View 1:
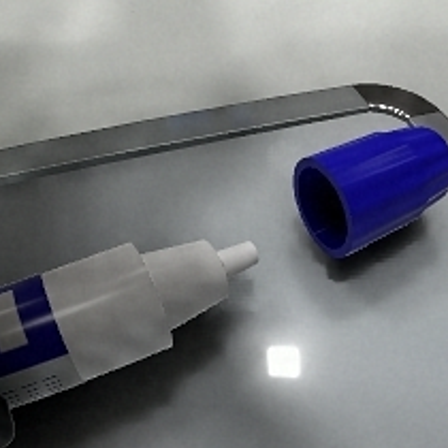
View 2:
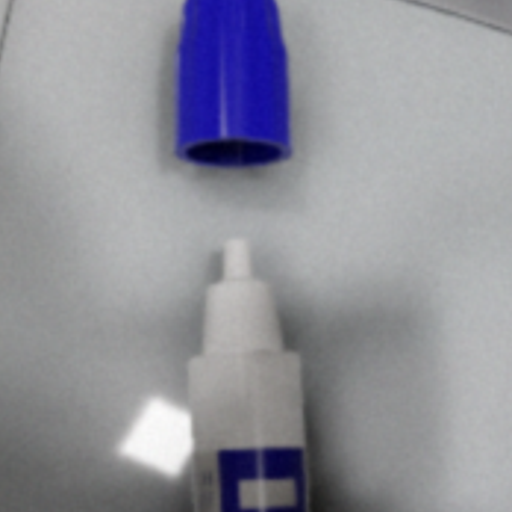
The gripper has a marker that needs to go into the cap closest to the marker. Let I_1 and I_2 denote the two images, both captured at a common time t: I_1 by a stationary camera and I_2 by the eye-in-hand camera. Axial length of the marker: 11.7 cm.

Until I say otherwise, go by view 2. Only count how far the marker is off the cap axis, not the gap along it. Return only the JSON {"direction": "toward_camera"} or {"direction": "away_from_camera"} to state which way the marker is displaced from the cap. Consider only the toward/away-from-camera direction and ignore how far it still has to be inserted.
{"direction": "away_from_camera"}
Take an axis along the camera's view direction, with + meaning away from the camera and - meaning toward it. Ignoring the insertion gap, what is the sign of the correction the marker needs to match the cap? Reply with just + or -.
-
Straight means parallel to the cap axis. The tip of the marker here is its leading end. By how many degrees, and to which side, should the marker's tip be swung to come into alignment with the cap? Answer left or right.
3 degrees, right
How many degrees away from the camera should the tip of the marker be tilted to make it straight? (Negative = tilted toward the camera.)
-2°
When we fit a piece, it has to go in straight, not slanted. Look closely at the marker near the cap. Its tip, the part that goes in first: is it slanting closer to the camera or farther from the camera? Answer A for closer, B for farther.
B
